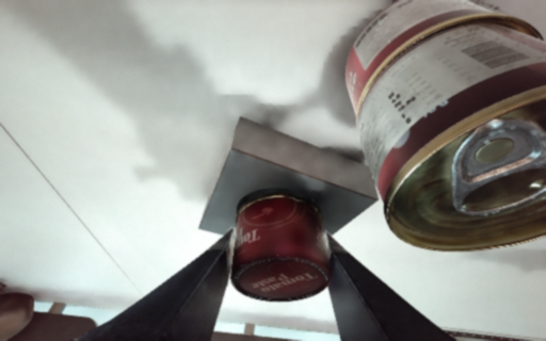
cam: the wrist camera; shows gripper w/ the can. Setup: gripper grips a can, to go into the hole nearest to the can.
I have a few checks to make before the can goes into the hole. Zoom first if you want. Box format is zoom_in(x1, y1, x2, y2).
zoom_in(210, 140, 370, 300)
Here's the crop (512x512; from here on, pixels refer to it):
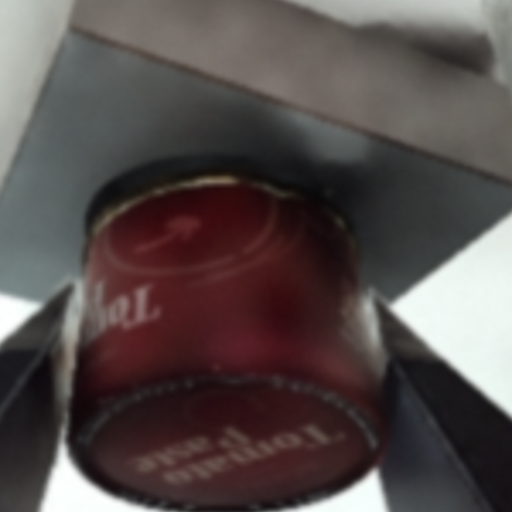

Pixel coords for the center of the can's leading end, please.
(220, 260)

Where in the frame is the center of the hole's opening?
(219, 240)

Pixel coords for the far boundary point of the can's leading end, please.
(217, 335)

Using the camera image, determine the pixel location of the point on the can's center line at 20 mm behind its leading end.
(224, 350)

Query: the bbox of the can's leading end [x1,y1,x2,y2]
[84, 165, 356, 335]

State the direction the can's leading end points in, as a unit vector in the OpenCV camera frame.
[-0.01, -0.65, 0.76]

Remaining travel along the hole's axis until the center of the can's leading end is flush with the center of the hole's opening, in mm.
4.6 mm

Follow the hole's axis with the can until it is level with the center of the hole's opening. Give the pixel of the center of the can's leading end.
(221, 240)

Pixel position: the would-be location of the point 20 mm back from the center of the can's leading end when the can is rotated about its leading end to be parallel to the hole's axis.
(215, 355)

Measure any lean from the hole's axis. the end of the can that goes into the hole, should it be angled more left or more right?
right

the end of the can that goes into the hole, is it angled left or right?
left

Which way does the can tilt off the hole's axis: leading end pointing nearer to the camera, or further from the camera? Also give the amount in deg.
further, 6 deg

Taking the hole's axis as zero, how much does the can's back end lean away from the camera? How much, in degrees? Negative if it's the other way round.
-6

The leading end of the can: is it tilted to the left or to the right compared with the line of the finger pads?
left
